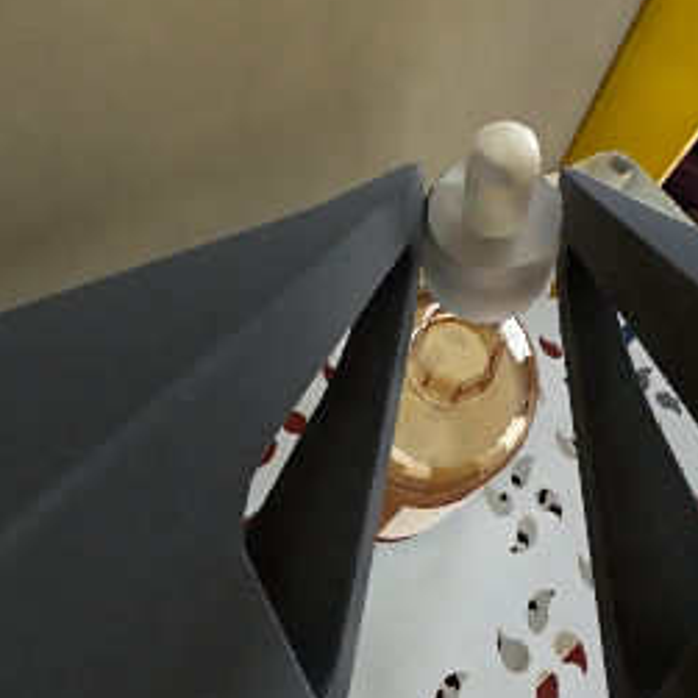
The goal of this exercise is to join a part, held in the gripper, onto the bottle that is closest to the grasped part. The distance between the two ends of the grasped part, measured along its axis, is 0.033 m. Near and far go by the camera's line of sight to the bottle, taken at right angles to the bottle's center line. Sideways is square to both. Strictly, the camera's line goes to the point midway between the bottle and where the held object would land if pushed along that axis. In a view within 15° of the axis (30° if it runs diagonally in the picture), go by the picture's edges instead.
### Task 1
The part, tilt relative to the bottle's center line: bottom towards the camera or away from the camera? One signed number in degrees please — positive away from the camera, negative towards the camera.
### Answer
7

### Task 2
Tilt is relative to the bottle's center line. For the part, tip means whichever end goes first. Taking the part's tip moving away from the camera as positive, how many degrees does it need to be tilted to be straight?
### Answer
-7°

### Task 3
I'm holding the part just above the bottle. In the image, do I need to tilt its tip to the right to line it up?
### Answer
No

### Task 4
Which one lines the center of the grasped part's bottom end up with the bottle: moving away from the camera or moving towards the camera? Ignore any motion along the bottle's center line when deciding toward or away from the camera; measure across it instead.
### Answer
Towards

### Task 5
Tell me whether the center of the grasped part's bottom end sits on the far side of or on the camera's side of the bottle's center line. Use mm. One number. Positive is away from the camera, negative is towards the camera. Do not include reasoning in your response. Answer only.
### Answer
6.2
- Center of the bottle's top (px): (462, 338)
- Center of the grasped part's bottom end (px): (486, 259)
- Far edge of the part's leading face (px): (508, 208)
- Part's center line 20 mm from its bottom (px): (488, 199)
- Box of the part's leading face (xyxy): [421, 205, 550, 323]
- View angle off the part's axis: 27°
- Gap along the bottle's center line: 22.4 mm
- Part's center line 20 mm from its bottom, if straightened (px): (513, 196)
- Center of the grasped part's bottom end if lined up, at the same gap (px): (484, 290)
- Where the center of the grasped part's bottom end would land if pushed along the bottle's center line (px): (464, 309)
